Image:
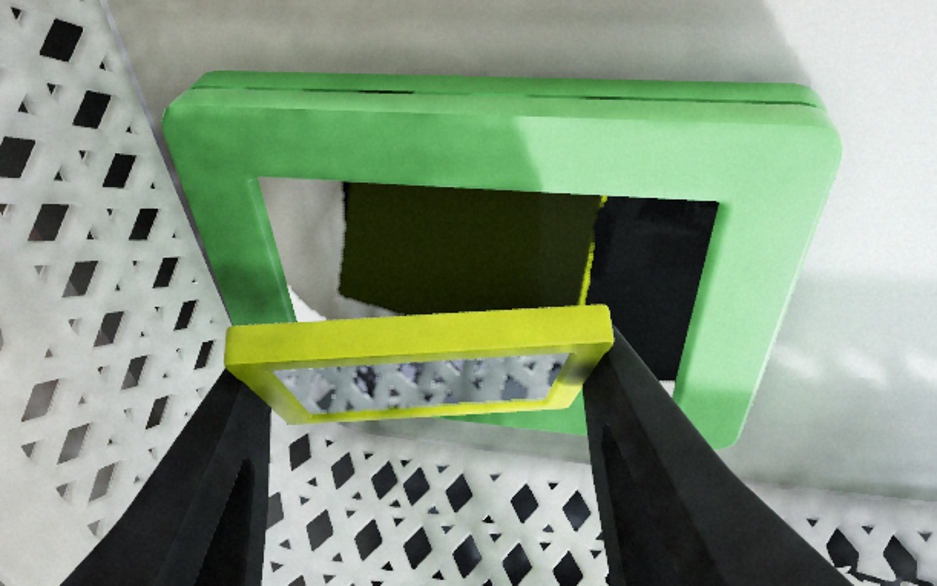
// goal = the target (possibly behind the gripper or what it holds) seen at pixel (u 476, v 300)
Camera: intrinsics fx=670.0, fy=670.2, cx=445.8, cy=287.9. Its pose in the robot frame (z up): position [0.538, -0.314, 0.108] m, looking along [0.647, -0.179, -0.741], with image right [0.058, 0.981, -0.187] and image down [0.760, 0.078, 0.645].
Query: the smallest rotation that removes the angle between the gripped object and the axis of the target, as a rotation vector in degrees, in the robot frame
[12, -27, 0]
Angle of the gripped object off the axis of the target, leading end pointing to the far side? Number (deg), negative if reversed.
-24
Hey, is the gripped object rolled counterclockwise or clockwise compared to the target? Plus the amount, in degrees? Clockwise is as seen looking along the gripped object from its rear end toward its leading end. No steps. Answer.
clockwise, 5 degrees
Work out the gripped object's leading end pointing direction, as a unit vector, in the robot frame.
[-0.45, -0.20, -0.87]
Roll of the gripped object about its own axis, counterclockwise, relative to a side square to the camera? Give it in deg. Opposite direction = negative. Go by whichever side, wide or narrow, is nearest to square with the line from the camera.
1
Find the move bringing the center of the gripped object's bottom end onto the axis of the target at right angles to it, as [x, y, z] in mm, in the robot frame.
[0.5, 6.6, 0.0]
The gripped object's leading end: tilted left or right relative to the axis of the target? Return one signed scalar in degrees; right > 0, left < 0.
-17
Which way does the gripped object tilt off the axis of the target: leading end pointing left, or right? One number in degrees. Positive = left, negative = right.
17
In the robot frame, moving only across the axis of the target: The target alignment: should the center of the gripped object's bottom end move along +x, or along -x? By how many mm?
+x, 0.5 mm
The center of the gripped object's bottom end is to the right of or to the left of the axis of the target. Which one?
left
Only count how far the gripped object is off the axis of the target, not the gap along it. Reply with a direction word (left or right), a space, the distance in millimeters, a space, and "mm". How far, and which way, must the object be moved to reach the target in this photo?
right 6.6 mm
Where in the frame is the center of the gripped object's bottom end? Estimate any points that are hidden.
(423, 356)
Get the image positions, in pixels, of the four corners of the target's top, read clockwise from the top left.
(147, 102), (860, 124), (736, 456), (257, 400)
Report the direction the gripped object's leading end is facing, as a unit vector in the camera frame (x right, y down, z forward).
[-0.06, -0.92, 0.39]
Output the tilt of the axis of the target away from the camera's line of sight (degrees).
42 degrees
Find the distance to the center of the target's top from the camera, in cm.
12.3 cm
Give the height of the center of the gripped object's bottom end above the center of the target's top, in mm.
15.7 mm
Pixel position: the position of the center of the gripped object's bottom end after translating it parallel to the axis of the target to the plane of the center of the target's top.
(441, 295)
